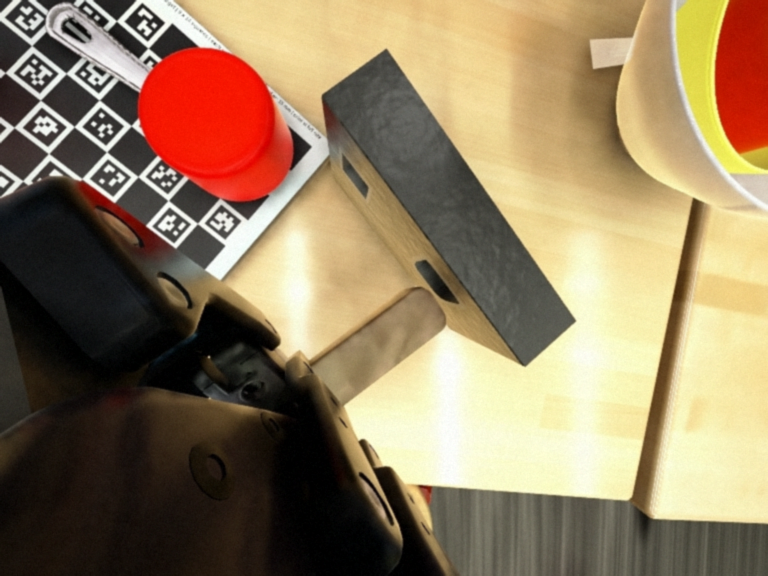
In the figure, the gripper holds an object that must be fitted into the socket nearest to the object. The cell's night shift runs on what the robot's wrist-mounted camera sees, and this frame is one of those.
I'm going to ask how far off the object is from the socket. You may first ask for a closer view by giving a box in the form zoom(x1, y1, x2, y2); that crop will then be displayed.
zoom(310, 220, 490, 400)
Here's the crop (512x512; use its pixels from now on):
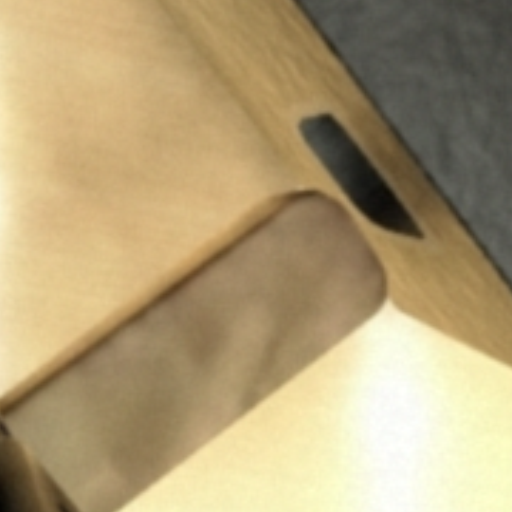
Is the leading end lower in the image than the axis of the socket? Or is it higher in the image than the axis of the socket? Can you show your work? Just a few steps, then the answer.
Leading end at (332, 233), socket at (353, 175)
Gap along the axis ≈ 8.8 mm
Pushed straight in, it lands at (368, 203)
Its miss has a component of 30.8 px down in the image
Scale that way ≈ 5.47 px/mm
Offset = 30.8 / 5.47 = 5.6 mm
Final answer: lower
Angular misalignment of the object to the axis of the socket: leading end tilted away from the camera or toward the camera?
away
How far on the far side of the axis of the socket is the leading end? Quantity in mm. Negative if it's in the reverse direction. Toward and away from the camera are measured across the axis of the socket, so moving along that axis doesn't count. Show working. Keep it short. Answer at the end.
Leading end at (332, 233), socket at (353, 175)
Gap along the axis ≈ 8.8 mm
Pushed straight in, it lands at (368, 203)
Its miss has a component of 7.2 px away from the camera
Scale that way ≈ 1.3 px/mm
Offset = 7.2 / 1.3 = 5.5 mm
Final answer: 5.5
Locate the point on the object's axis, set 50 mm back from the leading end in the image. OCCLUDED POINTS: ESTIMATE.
(118, 410)
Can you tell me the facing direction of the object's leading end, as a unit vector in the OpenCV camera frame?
[0.76, -0.57, 0.31]
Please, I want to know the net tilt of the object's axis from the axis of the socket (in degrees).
14 degrees
